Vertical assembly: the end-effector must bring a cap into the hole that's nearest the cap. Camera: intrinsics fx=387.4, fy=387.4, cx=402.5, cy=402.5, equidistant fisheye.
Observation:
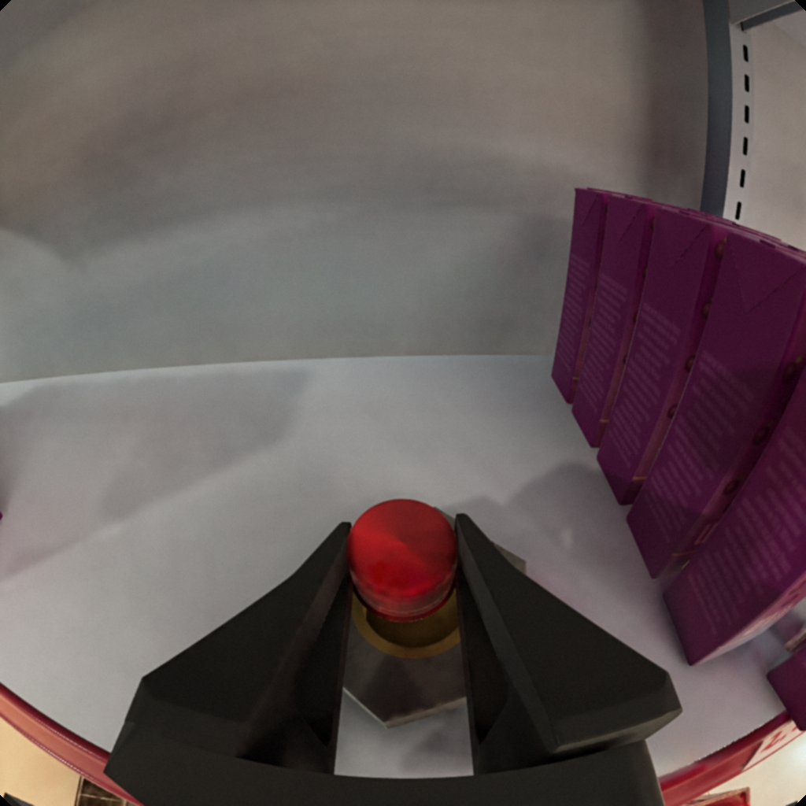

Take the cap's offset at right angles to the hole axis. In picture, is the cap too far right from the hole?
No
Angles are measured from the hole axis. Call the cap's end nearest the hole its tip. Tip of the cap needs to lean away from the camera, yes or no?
No
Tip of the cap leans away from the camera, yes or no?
Yes
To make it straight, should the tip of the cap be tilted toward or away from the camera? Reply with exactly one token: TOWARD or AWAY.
TOWARD
